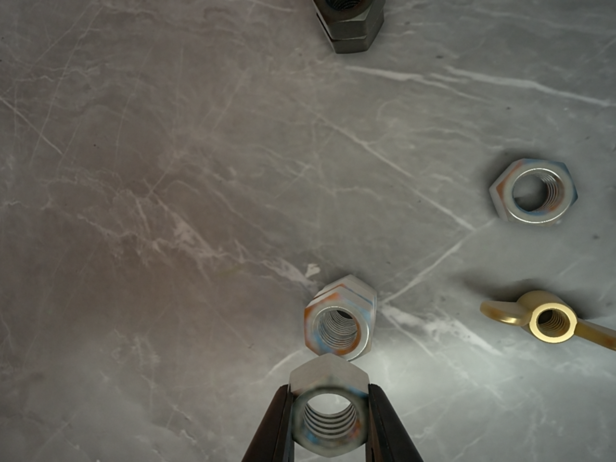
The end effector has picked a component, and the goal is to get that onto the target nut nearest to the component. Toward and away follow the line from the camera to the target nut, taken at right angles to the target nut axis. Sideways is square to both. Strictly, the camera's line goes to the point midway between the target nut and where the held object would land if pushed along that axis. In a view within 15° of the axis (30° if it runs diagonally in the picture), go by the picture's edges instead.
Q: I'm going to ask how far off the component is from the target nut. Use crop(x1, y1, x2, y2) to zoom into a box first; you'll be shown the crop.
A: crop(180, 210, 420, 450)
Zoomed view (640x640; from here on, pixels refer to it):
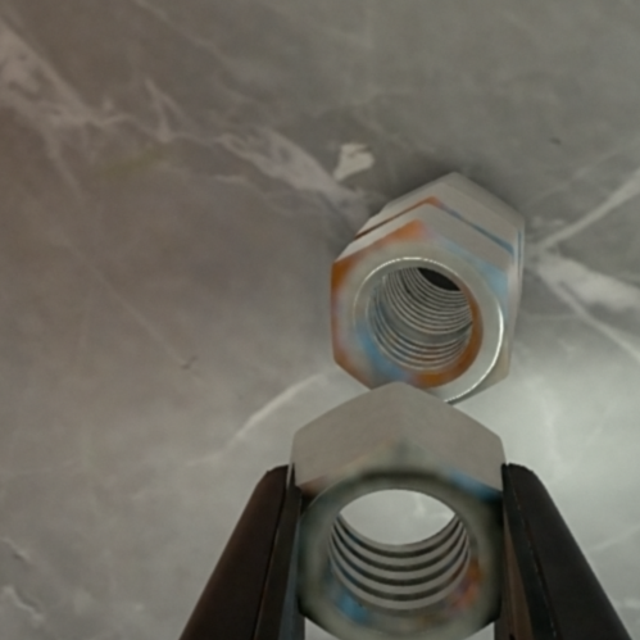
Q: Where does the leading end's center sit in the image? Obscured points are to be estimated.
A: [396, 480]
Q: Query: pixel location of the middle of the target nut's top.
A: [414, 324]
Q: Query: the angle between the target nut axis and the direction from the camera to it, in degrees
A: 24°
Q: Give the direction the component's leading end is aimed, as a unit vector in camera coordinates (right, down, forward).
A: [0.04, -0.19, 0.98]
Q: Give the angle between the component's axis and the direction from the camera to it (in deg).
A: 37°
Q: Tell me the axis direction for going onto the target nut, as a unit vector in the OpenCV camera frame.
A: [0.26, -0.08, 0.96]
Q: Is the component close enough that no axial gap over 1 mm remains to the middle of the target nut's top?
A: No
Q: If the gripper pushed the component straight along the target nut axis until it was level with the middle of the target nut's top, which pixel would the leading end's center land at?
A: [419, 416]
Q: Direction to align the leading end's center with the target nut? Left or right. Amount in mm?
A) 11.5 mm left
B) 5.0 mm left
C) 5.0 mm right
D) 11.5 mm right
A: B
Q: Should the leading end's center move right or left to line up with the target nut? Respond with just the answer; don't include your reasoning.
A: Left
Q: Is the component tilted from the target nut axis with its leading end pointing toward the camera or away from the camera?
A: Toward
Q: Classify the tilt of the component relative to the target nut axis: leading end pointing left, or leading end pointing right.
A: Left
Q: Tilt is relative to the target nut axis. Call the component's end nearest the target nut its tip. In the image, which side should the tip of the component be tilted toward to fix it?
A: Right
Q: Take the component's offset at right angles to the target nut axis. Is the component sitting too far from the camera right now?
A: Yes
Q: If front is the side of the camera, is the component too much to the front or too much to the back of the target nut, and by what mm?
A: Too much to the back, 11.4 mm.
